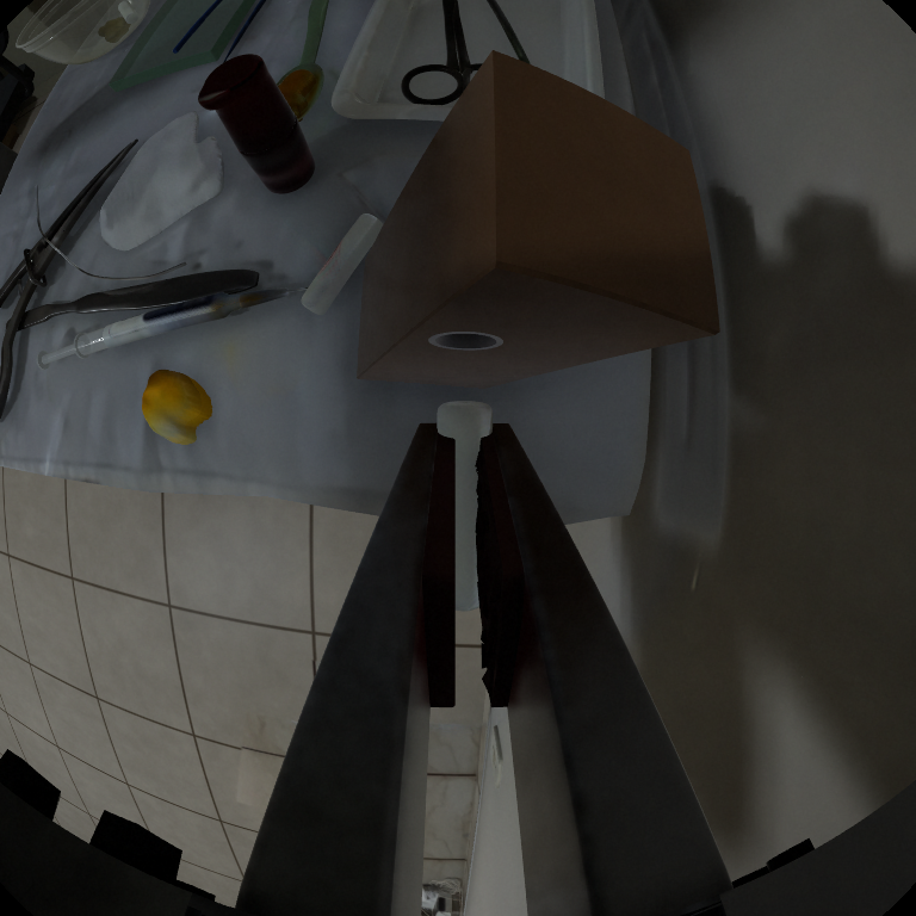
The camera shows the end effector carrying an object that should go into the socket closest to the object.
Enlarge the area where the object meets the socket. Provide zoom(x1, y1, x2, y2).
zoom(280, 250, 650, 620)
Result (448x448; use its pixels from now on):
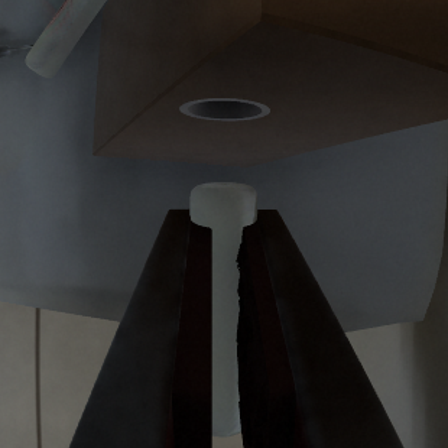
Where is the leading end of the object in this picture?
[223, 184]
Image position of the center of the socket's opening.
[224, 110]
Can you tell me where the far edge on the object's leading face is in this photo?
[223, 181]
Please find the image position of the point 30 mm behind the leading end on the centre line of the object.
[222, 374]
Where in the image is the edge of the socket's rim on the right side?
[262, 111]
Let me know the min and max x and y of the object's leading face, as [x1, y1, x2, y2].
[190, 181, 257, 188]
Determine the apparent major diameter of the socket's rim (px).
75 px
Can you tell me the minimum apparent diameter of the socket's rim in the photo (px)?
18 px
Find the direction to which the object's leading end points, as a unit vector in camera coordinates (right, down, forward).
[0.00, -0.97, -0.23]
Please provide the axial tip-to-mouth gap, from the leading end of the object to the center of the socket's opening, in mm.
11.5 mm
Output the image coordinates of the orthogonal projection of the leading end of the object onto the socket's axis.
[223, 185]
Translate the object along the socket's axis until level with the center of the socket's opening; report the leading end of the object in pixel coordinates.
[225, 107]
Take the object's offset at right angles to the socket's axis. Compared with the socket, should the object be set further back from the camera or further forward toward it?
Further back
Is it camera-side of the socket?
Yes.
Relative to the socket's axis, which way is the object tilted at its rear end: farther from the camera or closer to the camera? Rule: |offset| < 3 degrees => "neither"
farther
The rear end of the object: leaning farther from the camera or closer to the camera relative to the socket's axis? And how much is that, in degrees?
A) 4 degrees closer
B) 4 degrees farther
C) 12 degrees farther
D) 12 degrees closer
C
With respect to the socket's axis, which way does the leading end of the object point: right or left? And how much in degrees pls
left, 1 degree
